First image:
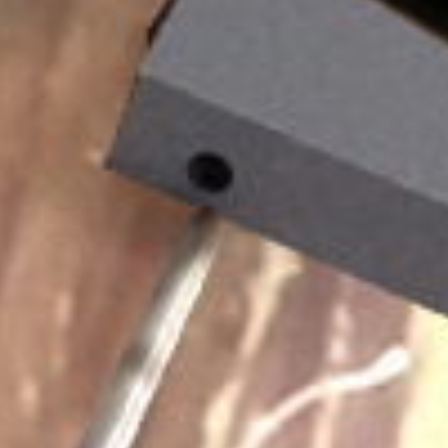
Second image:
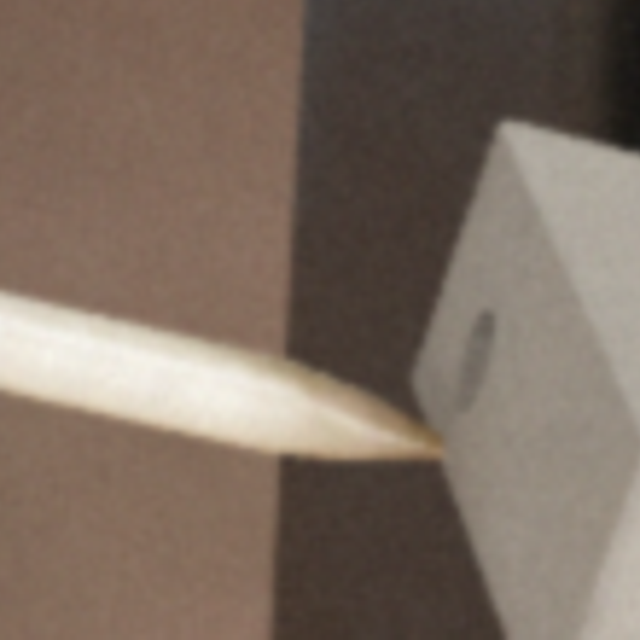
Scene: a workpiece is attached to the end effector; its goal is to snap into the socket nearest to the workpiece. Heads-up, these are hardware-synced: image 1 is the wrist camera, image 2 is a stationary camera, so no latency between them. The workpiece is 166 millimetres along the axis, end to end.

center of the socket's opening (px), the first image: (209, 172)
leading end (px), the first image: (213, 209)
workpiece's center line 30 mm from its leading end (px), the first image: (132, 380)
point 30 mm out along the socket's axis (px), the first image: (129, 339)
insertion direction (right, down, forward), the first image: [0.34, -0.60, 0.72]
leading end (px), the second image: (441, 444)
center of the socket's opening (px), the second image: (475, 361)
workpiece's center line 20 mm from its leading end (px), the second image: (76, 358)
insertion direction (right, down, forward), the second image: [0.92, 0.28, 0.27]
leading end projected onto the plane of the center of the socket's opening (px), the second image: (456, 448)
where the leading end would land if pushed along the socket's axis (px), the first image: (215, 204)
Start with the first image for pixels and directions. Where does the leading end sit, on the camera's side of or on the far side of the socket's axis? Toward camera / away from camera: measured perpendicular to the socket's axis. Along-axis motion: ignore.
far side
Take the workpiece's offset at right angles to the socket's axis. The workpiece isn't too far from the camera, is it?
Yes, it is.
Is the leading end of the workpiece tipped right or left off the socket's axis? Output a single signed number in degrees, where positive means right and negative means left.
0
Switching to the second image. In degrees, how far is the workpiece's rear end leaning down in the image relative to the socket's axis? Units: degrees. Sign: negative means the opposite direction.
1
